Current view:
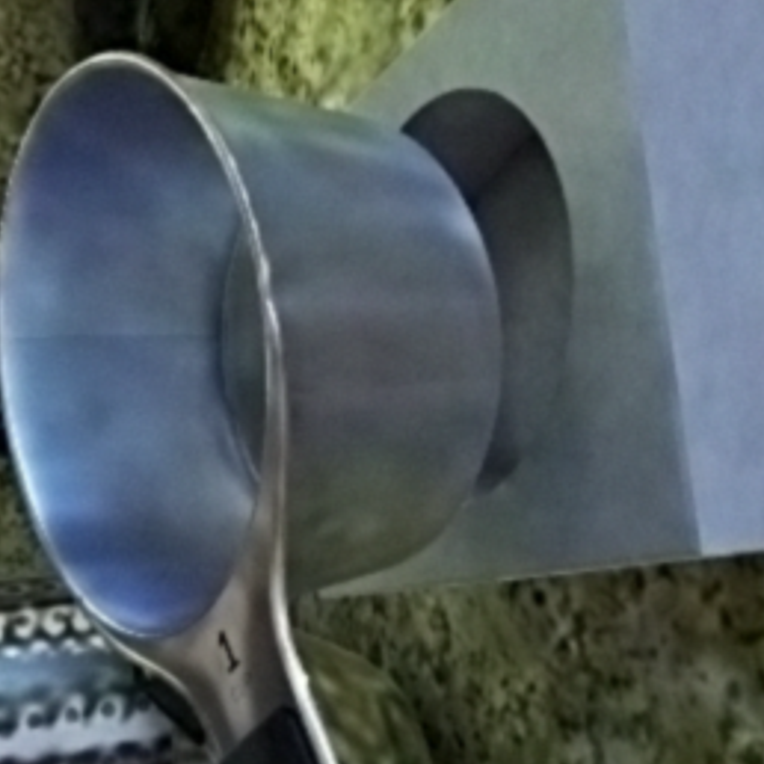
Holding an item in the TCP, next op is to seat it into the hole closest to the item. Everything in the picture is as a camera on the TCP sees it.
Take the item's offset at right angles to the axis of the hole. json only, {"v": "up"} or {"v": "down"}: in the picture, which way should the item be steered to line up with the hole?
{"v": "up"}
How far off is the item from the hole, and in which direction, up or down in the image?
10.0 mm down
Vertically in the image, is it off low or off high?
Low
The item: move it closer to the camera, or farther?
Farther
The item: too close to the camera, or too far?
Too close
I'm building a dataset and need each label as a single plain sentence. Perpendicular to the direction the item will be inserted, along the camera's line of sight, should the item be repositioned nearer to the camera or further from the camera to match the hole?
It should be repositioned further from the camera.
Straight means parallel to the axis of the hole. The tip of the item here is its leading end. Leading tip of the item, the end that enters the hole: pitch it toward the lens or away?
Toward the lens
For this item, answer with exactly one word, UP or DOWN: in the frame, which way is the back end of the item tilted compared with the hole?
DOWN
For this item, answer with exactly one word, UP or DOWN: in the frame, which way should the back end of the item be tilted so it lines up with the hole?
UP
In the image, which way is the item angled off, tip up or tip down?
Tip up
